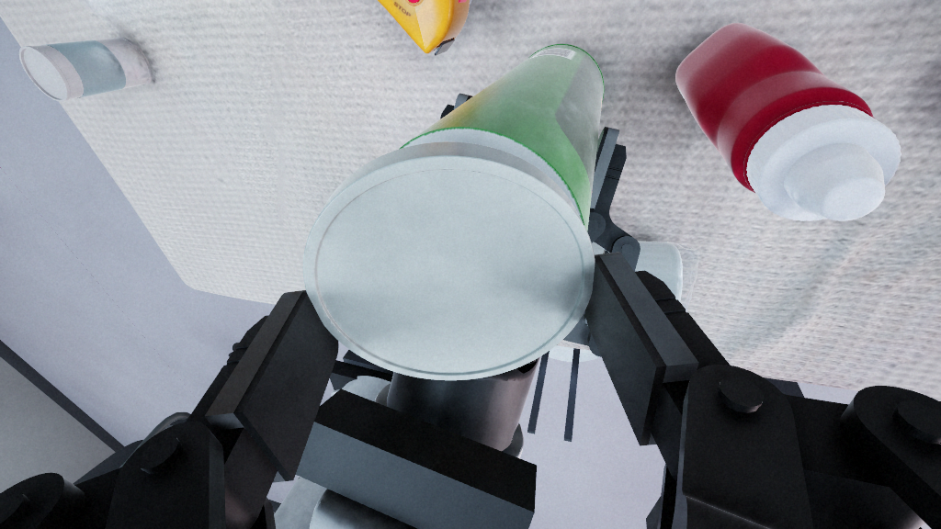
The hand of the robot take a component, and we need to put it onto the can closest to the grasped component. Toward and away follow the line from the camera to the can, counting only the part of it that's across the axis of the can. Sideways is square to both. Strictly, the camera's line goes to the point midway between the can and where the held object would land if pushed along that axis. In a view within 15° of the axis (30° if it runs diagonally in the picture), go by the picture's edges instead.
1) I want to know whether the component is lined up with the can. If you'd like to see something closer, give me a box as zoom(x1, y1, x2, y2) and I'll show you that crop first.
zoom(220, 0, 650, 430)
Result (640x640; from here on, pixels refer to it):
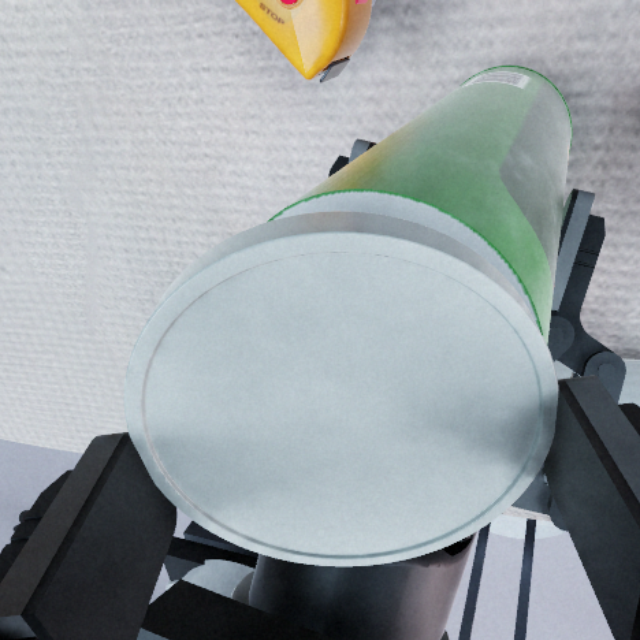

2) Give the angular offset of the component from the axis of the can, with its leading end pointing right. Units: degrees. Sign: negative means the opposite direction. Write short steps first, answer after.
Leading end at (345,407)
10 mm back along its center line: (344,446)
If it were straight, that would be at (324,444)
The difference has a component of 18.5 px right
At about 6.24 px/mm, that's 18.5 / 6.24 = 3.0 mm
Its rear end leans asin(3.0 / 10) = 17° that way, so its leading end points left
Final answer: -17

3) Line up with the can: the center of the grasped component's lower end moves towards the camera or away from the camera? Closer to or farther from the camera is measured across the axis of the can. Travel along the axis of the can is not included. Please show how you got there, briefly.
Leading end at (345,407), can at (374,357)
Gap along the axis ≈ 18.9 mm
Pushed straight on, it lands at (376,352)
Its miss has a component of 5.5 px towards the camera
Scale that way ≈ 4.02 px/mm
Offset = 5.5 / 4.02 = 1.4 mm
Final answer: away

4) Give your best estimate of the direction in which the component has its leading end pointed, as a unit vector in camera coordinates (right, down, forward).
[-0.03, -0.61, 0.80]

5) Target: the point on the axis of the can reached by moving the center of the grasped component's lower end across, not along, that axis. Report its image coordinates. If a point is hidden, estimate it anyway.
(342,412)
